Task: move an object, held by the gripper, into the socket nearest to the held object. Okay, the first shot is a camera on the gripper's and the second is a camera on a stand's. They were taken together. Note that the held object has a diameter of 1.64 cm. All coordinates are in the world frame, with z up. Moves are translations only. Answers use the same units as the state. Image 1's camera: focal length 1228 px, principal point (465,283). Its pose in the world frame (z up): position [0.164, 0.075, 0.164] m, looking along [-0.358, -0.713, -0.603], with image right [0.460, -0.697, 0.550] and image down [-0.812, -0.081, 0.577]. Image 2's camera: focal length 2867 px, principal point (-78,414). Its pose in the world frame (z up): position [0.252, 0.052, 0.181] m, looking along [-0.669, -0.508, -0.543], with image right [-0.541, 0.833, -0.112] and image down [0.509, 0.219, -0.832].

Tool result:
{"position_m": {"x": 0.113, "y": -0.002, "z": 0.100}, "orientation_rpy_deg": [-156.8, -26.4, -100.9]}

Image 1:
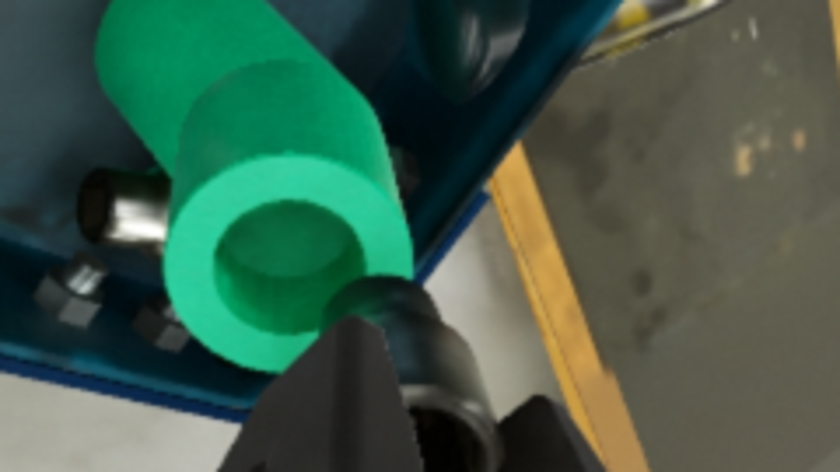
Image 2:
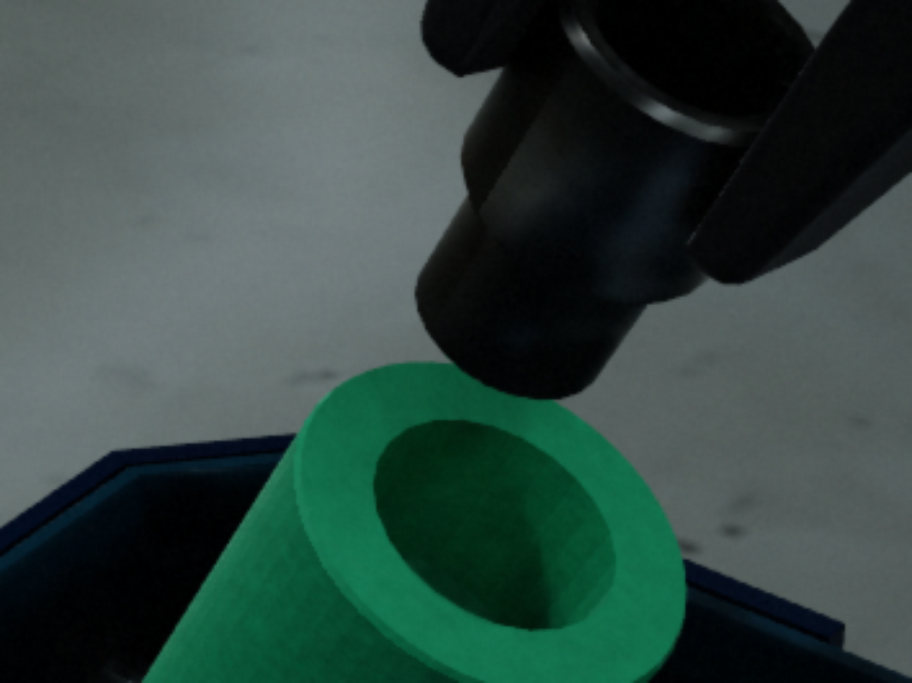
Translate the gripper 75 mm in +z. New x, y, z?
{"x": 0.113, "y": -0.002, "z": 0.175}

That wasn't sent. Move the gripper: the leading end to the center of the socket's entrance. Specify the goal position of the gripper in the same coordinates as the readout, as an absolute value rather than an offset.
{"x": 0.106, "y": -0.006, "z": 0.080}
